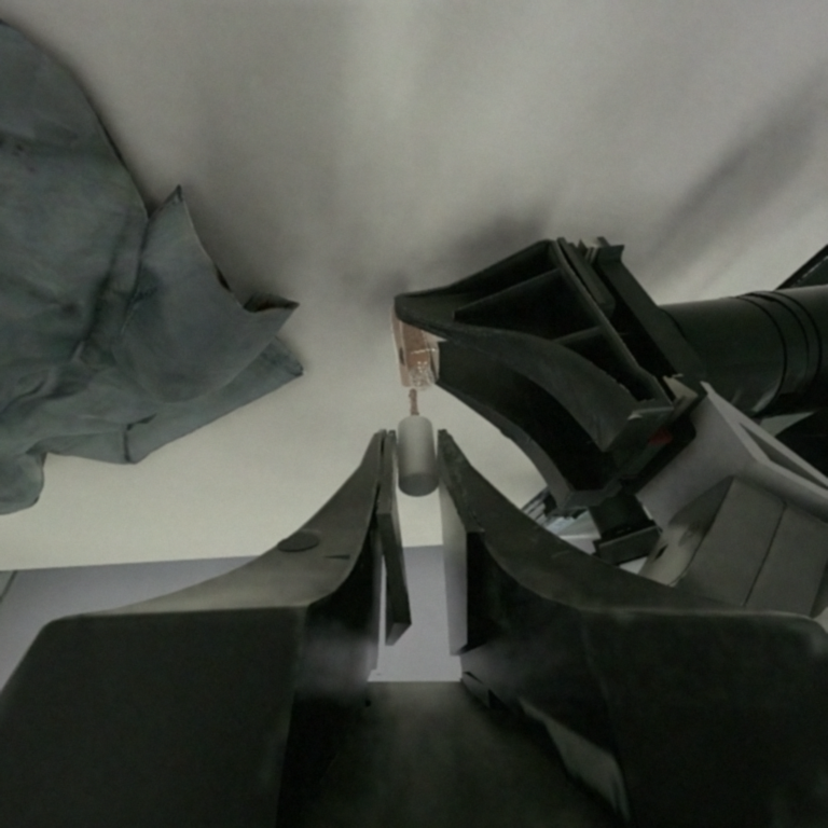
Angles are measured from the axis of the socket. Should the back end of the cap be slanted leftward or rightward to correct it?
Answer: It should be slanted rightward.
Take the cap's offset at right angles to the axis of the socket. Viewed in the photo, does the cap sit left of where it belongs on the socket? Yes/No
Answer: Yes
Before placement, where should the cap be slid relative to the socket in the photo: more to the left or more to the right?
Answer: It should be slid more to the right.
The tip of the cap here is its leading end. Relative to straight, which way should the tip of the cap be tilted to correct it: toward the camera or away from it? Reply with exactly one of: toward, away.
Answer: toward
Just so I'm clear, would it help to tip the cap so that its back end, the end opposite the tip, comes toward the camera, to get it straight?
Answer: No
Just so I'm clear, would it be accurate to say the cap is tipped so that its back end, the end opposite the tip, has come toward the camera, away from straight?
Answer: Yes
